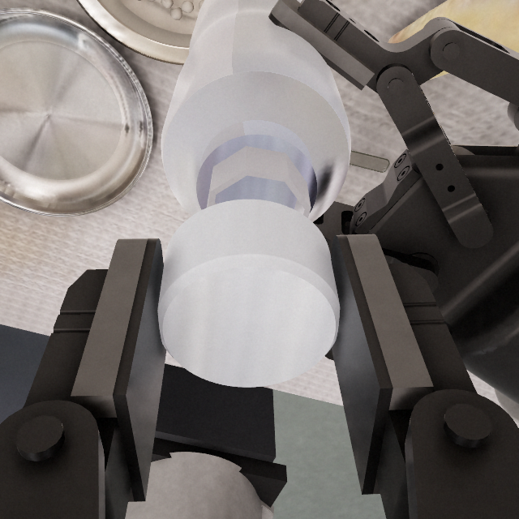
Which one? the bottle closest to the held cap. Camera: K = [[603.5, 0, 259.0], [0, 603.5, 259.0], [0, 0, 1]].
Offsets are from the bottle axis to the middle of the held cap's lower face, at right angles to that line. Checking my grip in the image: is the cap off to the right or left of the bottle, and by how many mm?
Left, 2 mm
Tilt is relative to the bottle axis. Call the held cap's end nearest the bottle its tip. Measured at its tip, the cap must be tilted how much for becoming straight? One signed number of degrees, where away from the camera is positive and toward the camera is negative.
+4°
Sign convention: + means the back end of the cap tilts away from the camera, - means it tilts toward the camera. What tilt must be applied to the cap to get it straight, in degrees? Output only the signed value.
-4
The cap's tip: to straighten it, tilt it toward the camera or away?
Away, by 4°.
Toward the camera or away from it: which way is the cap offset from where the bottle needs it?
Toward
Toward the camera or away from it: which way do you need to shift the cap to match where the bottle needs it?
Away
